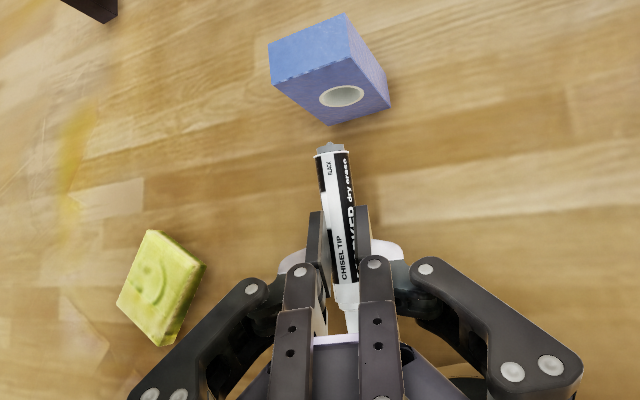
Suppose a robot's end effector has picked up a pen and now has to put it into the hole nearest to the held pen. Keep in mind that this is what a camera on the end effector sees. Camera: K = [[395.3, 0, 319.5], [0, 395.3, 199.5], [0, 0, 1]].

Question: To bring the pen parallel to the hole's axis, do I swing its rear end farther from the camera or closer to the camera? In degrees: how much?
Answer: 10 degrees closer

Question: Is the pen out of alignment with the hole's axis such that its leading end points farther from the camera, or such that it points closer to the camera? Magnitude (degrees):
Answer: 10 degrees closer

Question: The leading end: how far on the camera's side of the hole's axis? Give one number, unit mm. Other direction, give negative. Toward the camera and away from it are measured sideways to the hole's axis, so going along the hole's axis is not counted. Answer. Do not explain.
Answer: -4

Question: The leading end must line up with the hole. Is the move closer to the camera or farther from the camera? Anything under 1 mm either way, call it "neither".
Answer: Closer
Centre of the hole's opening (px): [341, 96]
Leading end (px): [329, 141]
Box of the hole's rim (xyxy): [322, 87, 360, 105]
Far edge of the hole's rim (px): [342, 105]
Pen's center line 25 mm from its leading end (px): [336, 191]
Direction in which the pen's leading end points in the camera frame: [-0.14, -0.99, 0.03]

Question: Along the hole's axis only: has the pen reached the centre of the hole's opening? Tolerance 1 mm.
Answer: No
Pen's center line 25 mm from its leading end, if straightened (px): [335, 190]
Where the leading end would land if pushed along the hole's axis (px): [324, 102]
